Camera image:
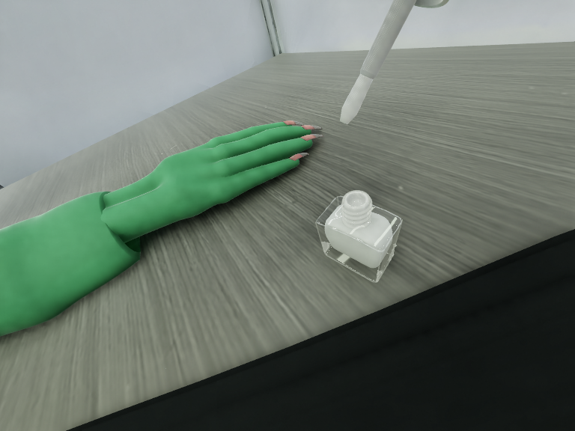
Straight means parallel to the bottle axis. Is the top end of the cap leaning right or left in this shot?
Right.
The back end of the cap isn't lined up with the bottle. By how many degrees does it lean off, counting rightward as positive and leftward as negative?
+32°
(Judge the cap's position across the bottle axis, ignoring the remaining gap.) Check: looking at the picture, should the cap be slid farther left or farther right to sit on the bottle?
Farther right
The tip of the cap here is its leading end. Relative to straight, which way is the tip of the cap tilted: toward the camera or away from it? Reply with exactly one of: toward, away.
toward
